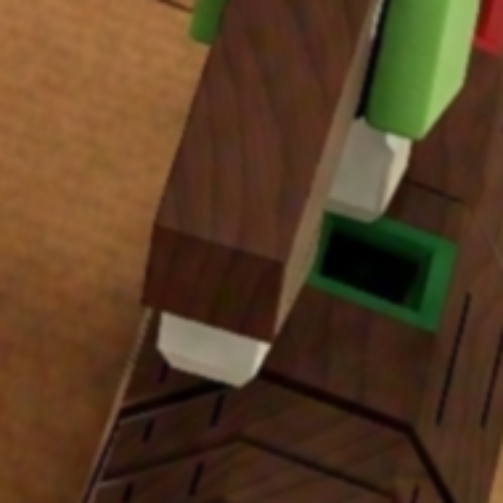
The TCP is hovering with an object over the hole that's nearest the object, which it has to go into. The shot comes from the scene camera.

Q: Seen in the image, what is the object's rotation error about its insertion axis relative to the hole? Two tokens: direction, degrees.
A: clockwise 6
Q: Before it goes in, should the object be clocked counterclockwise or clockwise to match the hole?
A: counterclockwise
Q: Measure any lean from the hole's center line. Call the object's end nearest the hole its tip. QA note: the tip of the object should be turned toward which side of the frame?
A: Left
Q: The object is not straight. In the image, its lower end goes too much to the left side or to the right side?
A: right
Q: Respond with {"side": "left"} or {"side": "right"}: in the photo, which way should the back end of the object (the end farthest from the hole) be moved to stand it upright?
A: {"side": "right"}
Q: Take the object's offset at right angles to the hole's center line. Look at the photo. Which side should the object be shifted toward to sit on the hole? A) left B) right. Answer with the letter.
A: B
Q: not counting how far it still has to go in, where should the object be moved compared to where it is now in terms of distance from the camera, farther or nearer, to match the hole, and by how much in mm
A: nearer, 1 mm
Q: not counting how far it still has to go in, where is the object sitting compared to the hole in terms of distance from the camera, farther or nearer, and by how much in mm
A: farther, 1 mm
